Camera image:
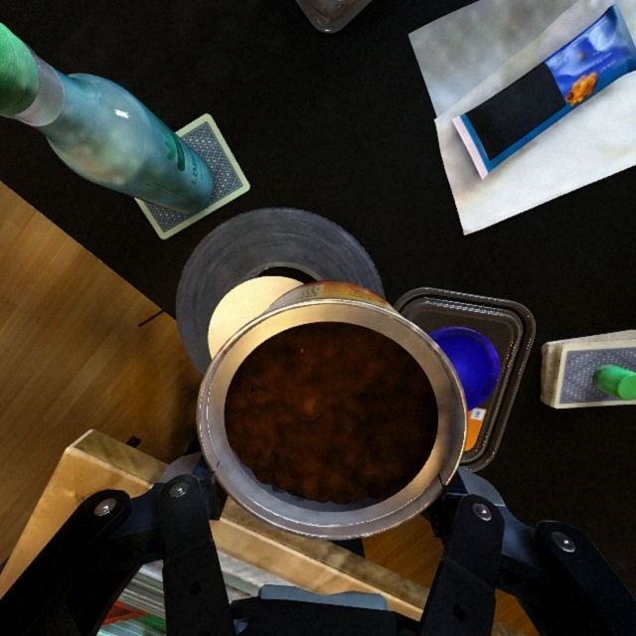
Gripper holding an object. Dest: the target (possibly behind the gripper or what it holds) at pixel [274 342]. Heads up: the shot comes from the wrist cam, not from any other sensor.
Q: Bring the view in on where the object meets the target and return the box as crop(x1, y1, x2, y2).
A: crop(130, 130, 480, 480)
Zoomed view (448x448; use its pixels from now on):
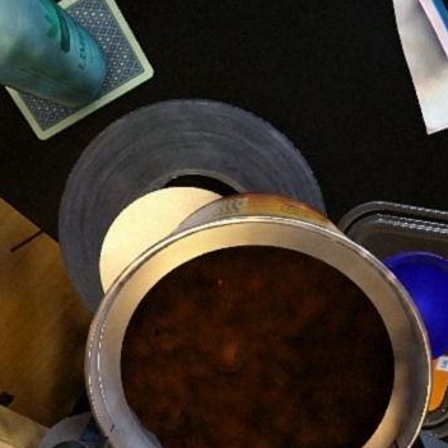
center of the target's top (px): (185, 272)
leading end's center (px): (256, 295)
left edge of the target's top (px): (99, 265)
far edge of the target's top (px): (180, 349)
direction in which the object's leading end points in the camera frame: [0.05, -0.23, 0.97]
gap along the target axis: 7.1 mm
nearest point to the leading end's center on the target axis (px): (183, 277)
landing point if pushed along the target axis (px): (254, 289)
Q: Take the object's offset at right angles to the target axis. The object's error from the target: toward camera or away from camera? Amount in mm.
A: Away from camera, 5.3 mm.
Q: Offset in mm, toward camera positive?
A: -5.3 mm
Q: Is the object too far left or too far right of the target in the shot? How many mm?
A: Right, 30.3 mm
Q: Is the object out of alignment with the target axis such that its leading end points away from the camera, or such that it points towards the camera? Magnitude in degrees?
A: towards, 1 degree
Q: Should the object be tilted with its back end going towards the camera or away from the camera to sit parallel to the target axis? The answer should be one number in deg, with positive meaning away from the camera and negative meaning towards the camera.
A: -1
